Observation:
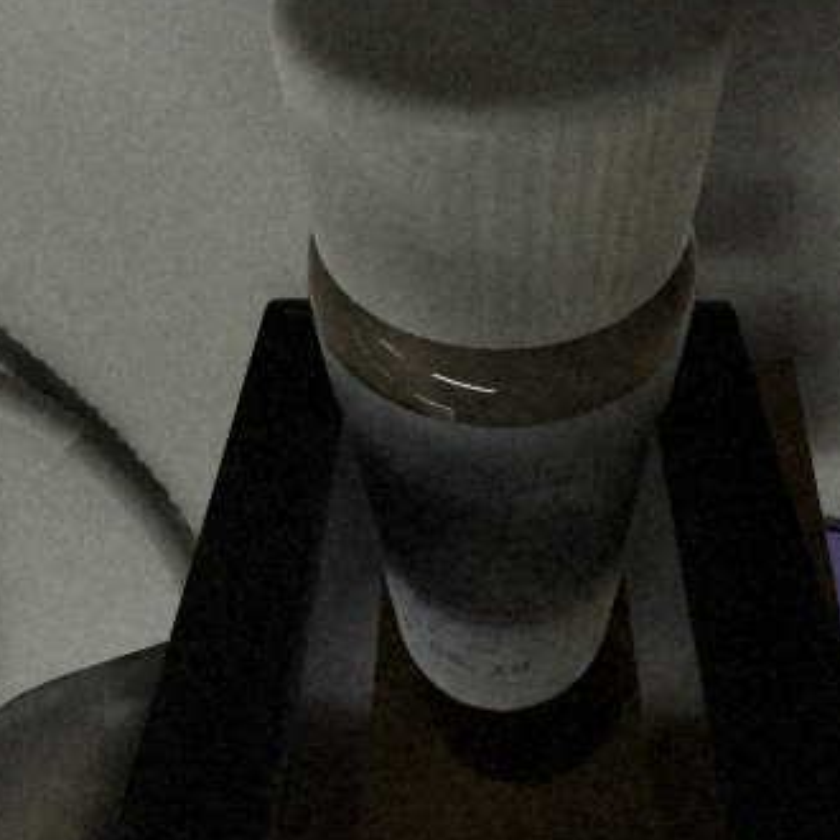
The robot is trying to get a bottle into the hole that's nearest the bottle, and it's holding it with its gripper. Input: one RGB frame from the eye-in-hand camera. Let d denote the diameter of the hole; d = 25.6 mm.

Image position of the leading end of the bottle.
[502, 603]
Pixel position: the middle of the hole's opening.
[526, 667]
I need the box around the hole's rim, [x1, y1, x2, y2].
[426, 574, 630, 782]
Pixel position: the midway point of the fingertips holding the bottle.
[498, 378]
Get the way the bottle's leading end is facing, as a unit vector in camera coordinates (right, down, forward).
[0.03, 0.68, 0.73]
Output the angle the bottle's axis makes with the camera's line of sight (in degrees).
19
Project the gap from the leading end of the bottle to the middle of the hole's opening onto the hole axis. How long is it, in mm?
13 mm
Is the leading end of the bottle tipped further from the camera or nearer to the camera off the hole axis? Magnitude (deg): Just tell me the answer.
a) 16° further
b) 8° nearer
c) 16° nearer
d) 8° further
a
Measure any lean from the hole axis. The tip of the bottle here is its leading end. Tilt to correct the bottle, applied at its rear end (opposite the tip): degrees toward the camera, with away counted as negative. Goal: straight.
-16°
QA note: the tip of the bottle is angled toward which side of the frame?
Left
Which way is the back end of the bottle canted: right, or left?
It's canted right.
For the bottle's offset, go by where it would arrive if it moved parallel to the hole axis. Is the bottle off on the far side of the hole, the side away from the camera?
Yes
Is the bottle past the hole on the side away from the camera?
Yes
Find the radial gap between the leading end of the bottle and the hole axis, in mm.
1
